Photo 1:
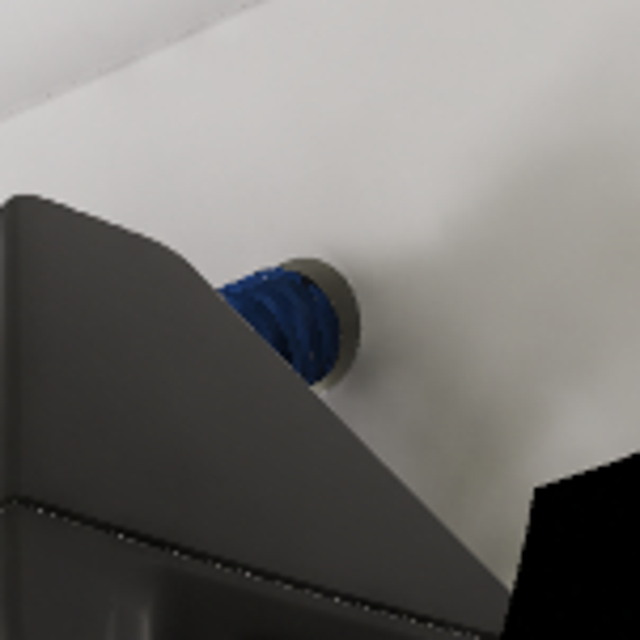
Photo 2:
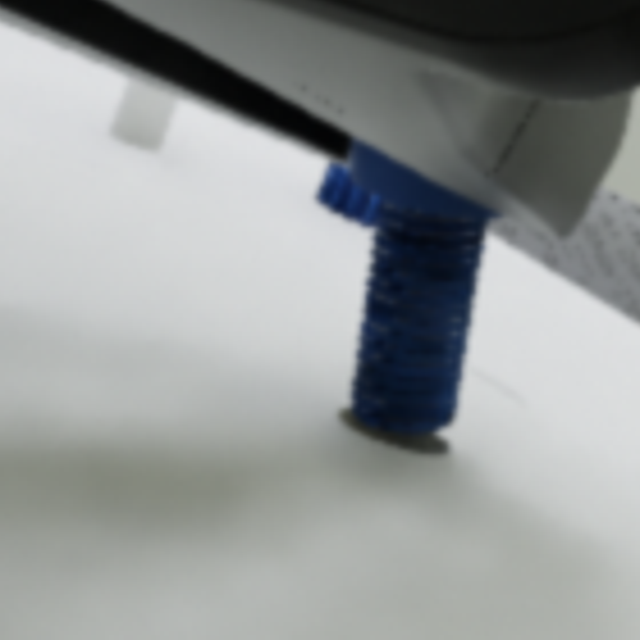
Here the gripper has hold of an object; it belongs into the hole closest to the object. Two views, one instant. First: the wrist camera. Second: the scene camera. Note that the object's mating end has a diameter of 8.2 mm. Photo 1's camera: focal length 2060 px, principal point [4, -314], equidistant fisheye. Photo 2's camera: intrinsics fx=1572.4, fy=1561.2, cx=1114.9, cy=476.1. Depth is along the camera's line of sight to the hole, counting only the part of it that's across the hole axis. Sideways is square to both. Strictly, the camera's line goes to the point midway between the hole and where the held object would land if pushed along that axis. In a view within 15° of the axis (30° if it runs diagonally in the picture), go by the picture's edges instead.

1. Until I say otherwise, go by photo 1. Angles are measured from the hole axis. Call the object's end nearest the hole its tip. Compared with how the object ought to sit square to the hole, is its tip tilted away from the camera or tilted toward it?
Away from the camera
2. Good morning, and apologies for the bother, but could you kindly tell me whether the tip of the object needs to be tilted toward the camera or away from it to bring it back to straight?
Toward
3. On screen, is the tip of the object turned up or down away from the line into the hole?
up
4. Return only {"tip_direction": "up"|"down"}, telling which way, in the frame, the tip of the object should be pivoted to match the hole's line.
{"tip_direction": "down"}
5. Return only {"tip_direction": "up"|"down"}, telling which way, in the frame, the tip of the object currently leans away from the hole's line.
{"tip_direction": "up"}
